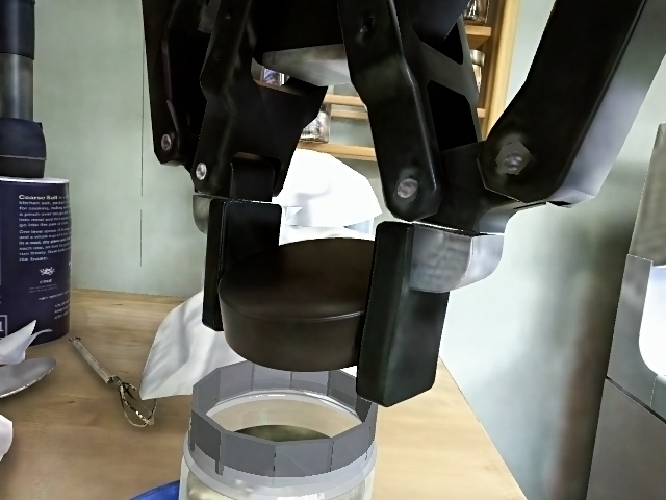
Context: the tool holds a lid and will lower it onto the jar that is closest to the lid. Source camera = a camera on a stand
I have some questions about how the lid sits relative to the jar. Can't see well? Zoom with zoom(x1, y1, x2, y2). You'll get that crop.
zoom(100, 150, 450, 500)
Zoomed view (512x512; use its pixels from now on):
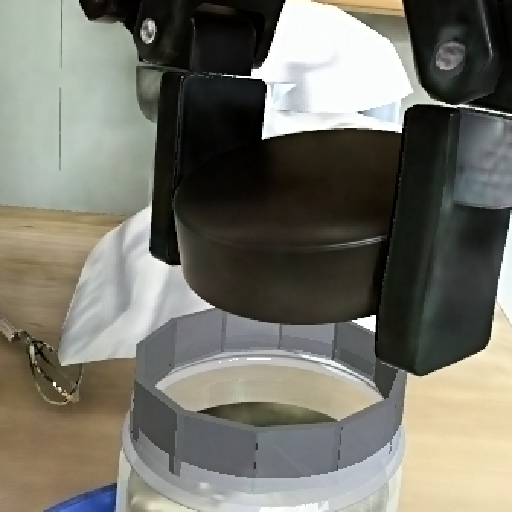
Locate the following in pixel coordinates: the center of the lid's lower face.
(325, 242)
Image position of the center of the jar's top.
(272, 355)
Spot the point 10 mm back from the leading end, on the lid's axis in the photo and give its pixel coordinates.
(320, 191)
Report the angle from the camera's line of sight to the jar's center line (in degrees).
64.1°
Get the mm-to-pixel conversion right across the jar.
5.9
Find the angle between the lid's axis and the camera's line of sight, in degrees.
62.2°
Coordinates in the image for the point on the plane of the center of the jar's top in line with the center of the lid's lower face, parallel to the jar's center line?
(316, 335)
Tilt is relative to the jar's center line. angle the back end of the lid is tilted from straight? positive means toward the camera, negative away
+11.4°
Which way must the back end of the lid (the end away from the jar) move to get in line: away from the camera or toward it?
Away from the camera
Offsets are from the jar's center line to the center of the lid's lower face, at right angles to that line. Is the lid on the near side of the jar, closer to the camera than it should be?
No
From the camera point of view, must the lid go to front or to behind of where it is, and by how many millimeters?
To front, 9.3 mm
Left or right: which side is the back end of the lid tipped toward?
Left
